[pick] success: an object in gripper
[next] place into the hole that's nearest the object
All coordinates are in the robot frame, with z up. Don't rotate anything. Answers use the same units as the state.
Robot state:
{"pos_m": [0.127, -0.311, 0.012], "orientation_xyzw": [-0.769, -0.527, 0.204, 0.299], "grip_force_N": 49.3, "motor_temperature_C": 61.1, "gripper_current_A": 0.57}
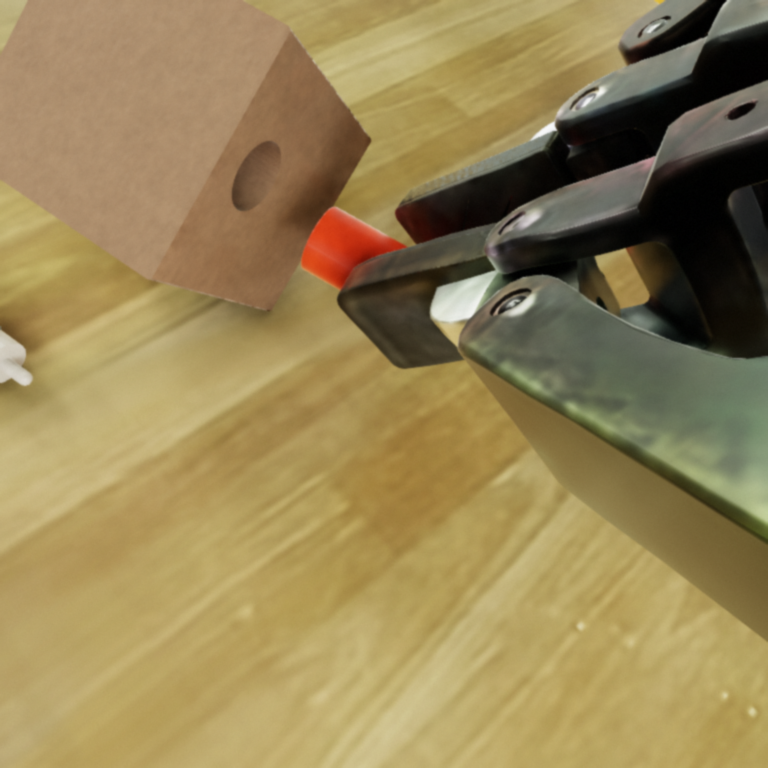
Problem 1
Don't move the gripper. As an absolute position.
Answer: [0.127, -0.311, 0.012]
